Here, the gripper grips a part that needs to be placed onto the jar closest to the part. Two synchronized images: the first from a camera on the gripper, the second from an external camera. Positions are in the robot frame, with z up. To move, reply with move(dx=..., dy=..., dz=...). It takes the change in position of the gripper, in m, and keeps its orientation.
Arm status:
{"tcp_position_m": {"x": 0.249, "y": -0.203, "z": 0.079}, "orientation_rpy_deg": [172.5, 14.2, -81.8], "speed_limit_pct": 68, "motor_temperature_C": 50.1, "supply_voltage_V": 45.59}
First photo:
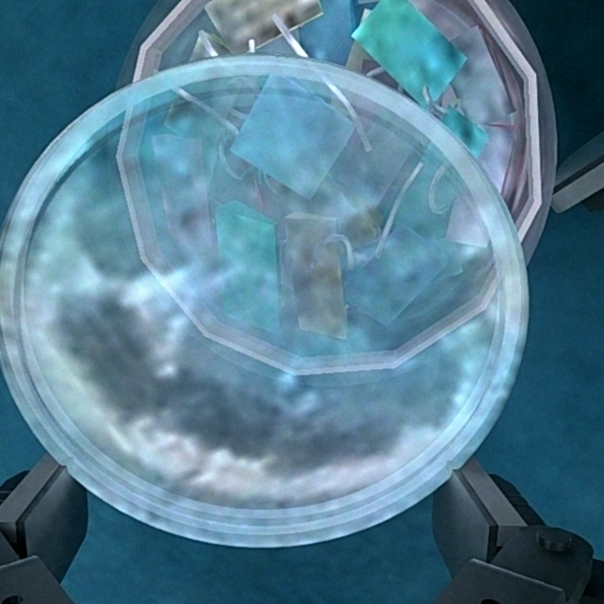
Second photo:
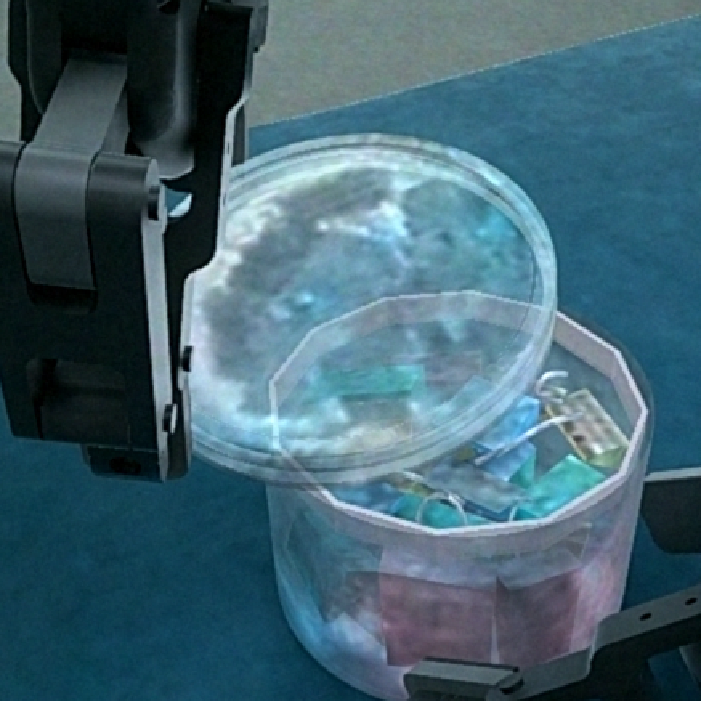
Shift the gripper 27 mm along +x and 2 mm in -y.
move(dx=0.027, dy=-0.002, dz=0.000)
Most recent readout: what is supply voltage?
45.59 V
